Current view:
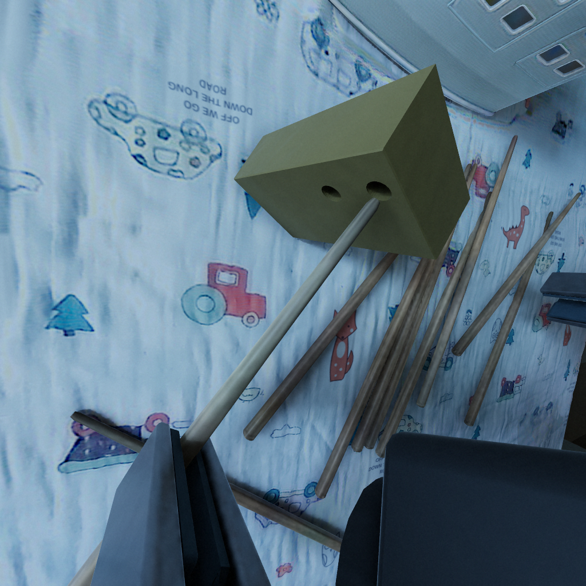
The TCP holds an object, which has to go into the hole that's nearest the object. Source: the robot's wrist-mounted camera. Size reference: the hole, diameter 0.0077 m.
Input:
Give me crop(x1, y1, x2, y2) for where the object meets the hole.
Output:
crop(300, 140, 420, 260)
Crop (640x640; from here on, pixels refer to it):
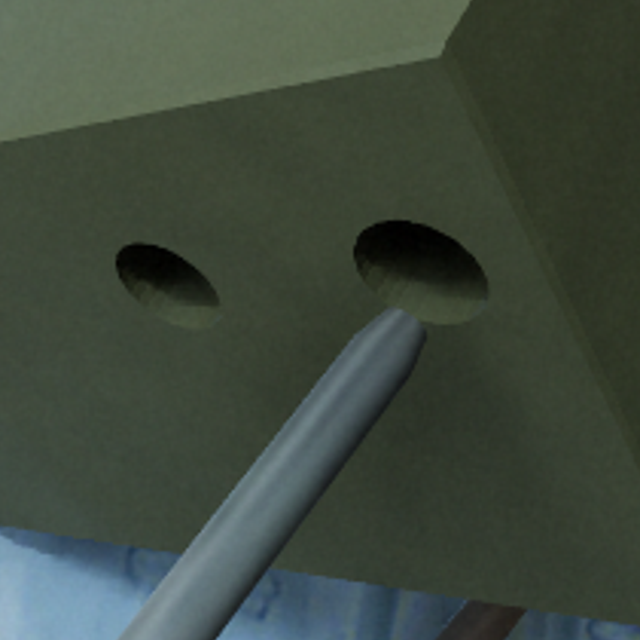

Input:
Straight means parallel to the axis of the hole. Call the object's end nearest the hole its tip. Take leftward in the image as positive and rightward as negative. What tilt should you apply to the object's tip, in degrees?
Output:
6°

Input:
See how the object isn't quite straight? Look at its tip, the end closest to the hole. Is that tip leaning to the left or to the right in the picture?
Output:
Right

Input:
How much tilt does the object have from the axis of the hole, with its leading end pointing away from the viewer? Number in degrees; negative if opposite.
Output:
-10

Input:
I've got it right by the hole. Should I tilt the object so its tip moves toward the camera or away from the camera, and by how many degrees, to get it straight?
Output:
Tip away from the camera, 10°

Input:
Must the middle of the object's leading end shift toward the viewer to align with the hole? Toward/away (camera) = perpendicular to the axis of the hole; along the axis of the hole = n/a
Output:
No

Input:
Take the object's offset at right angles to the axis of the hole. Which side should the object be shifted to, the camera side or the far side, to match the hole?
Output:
The far side, 1 mm.

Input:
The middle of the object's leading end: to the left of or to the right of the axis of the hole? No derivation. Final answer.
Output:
Right

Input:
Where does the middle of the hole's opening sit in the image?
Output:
[419, 274]

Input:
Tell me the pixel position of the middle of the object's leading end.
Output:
[406, 324]

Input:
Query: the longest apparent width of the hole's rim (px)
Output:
145 px

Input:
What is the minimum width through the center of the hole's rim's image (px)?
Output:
90 px

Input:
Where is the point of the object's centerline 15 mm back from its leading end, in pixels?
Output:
[229, 557]

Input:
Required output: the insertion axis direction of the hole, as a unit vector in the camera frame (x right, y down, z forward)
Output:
[0.52, -0.85, 0.12]

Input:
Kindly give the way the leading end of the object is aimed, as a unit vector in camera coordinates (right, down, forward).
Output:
[0.60, -0.79, -0.07]

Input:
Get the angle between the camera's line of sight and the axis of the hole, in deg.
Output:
56°

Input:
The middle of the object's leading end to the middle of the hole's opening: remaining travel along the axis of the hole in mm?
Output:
3 mm

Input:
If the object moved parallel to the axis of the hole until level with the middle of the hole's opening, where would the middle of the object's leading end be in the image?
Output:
[436, 274]
